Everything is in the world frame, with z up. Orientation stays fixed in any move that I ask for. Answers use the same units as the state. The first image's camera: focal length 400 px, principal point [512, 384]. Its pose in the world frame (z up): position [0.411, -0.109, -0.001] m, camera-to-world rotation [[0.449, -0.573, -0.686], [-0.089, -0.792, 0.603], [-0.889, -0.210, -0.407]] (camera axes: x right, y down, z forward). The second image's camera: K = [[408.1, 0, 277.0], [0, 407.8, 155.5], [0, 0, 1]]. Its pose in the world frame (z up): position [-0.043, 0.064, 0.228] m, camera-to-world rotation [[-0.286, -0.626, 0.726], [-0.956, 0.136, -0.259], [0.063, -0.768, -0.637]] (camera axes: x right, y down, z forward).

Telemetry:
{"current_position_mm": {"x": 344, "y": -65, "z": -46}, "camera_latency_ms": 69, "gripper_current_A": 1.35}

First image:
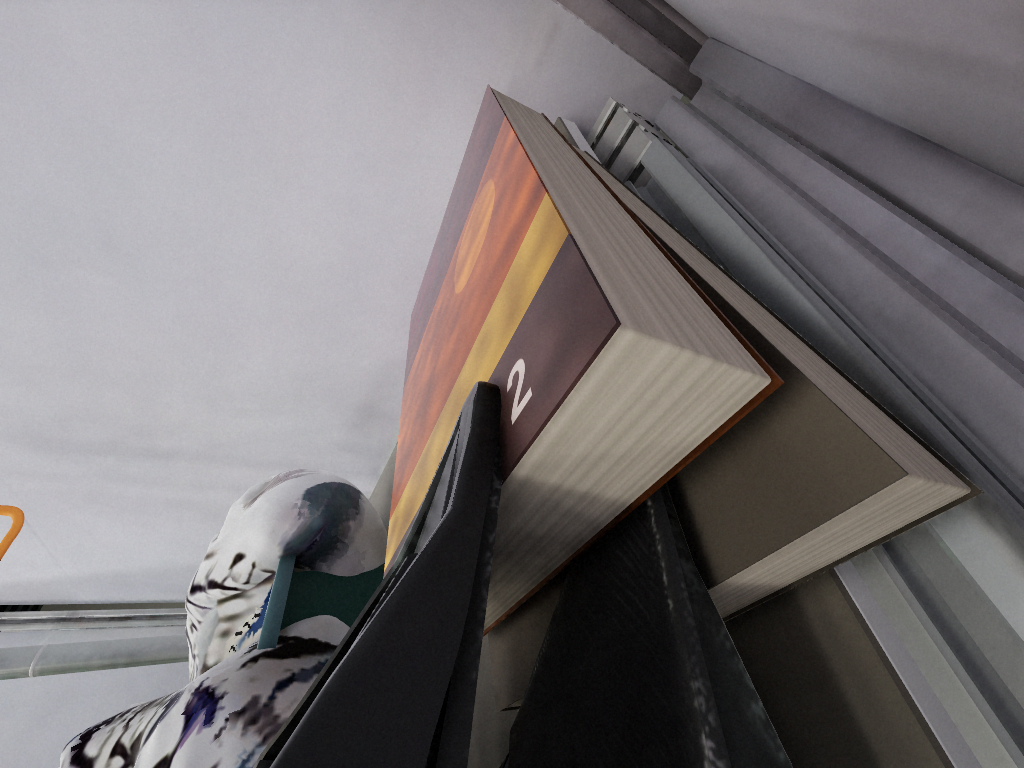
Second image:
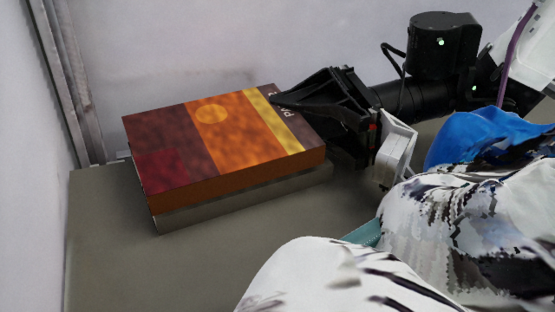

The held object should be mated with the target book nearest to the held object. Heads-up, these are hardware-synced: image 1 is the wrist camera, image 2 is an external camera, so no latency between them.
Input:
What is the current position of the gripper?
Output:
{"x": 344, "y": -65, "z": -46}
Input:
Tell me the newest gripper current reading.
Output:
1.35 A
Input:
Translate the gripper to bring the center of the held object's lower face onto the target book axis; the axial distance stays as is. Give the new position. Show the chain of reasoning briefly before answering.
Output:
Now at {"x": 344, "y": -65, "z": -46}
Move by {"x": -1, "y": -8, "z": 0}
x: 344 - 1 = 343
y: -65 - 8 = -73
z: -46 + 0 = -46
So: {"x": 343, "y": -73, "z": -46}
